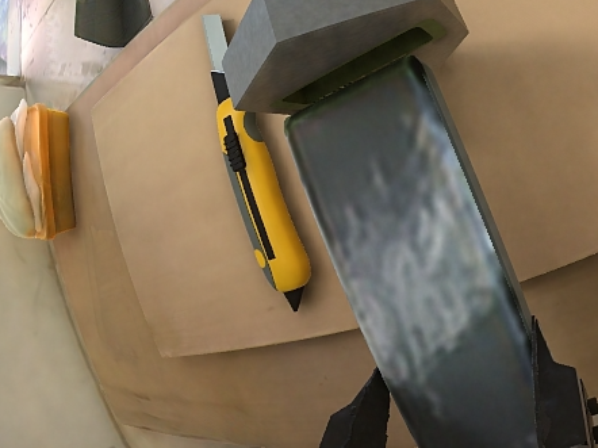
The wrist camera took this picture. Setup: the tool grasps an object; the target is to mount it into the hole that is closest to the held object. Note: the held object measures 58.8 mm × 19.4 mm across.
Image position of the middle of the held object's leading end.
[352, 89]
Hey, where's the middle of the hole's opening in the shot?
[356, 69]
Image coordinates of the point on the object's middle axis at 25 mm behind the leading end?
[375, 151]
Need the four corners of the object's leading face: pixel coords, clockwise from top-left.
[280, 119], [411, 51], [425, 60], [304, 121]
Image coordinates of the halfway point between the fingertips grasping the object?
[458, 340]
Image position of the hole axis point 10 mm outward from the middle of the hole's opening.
[365, 93]
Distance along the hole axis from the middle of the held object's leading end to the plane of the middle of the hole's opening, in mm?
5.6 mm
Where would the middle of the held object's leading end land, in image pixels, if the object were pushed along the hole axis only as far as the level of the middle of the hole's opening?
[347, 76]
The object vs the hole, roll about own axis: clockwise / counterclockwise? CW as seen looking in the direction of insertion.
Clockwise
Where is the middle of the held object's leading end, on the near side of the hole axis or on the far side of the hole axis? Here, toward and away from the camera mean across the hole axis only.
Far side
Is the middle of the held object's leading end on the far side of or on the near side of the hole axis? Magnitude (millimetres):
4.0 mm to the far side
